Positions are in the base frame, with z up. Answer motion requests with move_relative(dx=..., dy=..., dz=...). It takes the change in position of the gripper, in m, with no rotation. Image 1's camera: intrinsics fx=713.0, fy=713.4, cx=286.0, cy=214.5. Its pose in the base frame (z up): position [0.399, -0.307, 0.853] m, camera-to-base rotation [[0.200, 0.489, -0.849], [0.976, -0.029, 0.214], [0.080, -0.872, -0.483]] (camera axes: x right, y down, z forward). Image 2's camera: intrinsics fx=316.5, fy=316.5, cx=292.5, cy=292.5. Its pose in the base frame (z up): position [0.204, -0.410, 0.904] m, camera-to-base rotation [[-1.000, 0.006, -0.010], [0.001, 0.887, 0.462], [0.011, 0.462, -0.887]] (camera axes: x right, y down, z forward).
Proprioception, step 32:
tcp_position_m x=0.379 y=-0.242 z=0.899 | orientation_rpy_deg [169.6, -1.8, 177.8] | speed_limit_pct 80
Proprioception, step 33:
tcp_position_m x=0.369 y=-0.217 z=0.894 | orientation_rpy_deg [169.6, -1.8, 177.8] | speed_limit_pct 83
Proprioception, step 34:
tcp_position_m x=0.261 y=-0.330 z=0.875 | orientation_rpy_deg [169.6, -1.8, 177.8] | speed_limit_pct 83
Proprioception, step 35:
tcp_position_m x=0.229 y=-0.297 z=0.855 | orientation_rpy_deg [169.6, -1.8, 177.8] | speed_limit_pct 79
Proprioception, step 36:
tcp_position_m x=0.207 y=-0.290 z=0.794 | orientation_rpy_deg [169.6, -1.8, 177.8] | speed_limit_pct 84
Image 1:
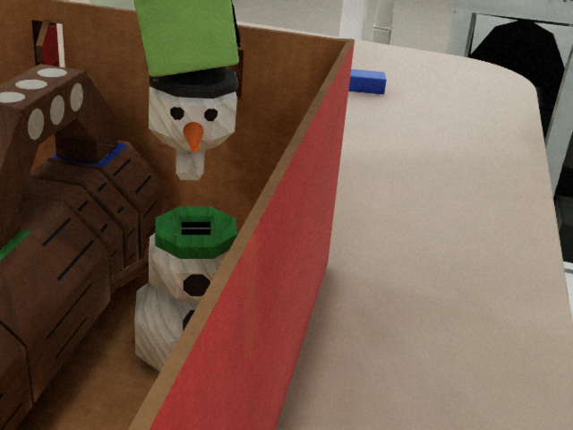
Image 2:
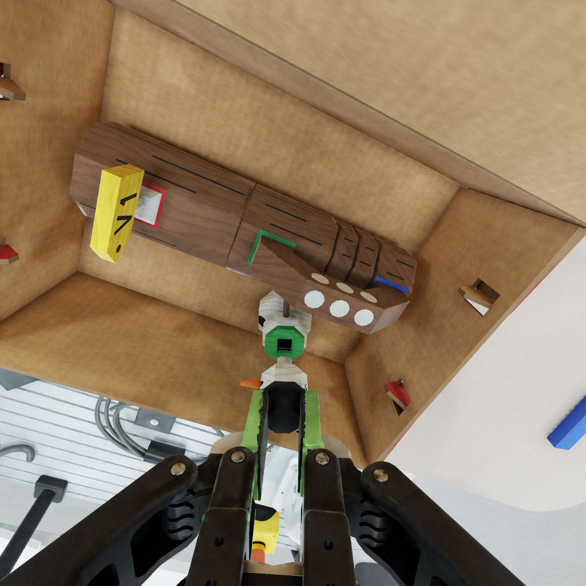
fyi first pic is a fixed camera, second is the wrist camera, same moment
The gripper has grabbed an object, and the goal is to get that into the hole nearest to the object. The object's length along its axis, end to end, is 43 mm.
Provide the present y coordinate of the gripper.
-0.290
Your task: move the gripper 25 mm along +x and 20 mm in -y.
move_relative(dx=0.025, dy=-0.020, dz=0.000)
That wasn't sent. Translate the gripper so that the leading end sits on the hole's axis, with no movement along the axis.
move_relative(dx=0.000, dy=0.002, dz=0.000)
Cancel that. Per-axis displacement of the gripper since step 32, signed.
x=-0.172 y=-0.048 z=-0.105
